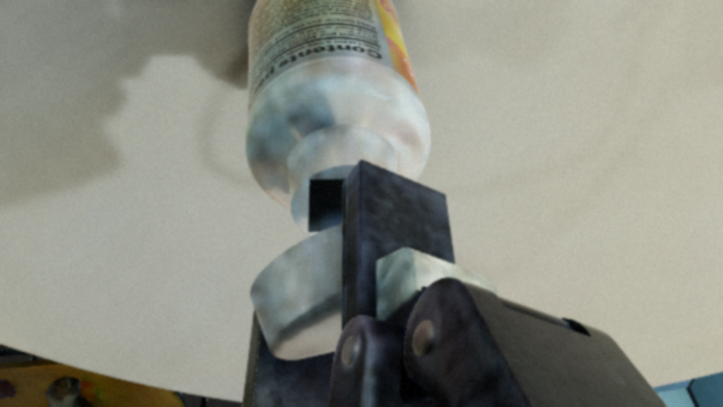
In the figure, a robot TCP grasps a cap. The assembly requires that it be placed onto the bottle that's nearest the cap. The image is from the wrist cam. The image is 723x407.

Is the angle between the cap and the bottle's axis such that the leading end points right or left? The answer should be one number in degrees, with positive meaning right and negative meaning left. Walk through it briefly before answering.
Leading end at [335, 266]
10 mm back along its center line: [352, 305]
If it were straight, that would be at [339, 303]
The difference has a component of 13.3 px right
At about 4.71 px/mm, that's 13.3 / 4.71 = 2.8 mm
Its rear end leans asin(2.8 / 10) = 16° that way, so its leading end points left
Answer: -16
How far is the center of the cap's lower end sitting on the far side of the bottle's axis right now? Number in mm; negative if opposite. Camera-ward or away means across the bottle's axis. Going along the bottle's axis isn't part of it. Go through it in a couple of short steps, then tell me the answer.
Leading end at [335, 266], bottle at [346, 206]
Gap along the axis ≈ 32.7 mm
Pushed straight on, it lands at [324, 166]
Its miss has a component of 42.4 px towards the camera
Scale that way ≈ 2.67 px/mm
Offset = 42.4 / 2.67 = 15.9 mm
Answer: -15.9
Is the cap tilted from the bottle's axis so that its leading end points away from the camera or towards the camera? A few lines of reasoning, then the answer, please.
If it were straight, the cap would be seen about 52° from end-on
It's seen about 68° from end-on
Its rear end leans 68 - 52 = 16° away from the camera, so its leading end points towards the camera
Answer: towards
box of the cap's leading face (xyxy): [250, 214, 415, 310]
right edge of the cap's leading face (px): [415, 233]
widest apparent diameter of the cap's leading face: 179 px
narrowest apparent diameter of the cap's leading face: 67 px
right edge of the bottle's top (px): [402, 199]
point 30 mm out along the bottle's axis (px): [358, 295]
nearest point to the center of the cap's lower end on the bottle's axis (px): [359, 304]
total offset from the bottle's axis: 16.5 mm
